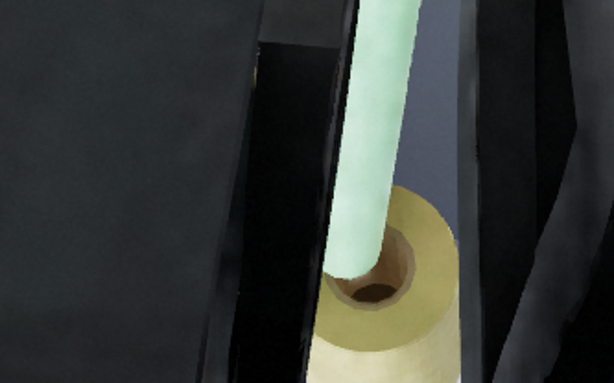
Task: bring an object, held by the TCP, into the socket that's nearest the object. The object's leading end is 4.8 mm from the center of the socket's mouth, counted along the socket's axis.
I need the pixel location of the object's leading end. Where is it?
(345, 245)

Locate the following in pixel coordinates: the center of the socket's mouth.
(369, 265)

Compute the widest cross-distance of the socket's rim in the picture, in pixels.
77

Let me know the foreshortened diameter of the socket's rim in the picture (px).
74

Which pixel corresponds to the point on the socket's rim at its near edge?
(375, 303)

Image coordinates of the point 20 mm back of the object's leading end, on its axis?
(358, 149)

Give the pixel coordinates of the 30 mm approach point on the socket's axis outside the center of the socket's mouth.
(352, 153)

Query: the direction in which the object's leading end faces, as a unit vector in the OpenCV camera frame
[-0.05, 0.53, 0.85]

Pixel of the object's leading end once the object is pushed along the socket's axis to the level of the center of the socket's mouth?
(348, 261)

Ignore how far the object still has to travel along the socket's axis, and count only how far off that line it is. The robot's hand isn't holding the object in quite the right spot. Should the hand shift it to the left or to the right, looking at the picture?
It should shift it to the right.

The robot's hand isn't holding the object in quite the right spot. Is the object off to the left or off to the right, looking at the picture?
It's off to the left.

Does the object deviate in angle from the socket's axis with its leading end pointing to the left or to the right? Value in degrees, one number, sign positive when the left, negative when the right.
7

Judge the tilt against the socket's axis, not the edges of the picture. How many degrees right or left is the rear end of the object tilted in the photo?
7° right.

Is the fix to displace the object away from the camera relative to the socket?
No

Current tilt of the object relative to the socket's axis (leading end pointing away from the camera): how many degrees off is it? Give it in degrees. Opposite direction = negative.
-4
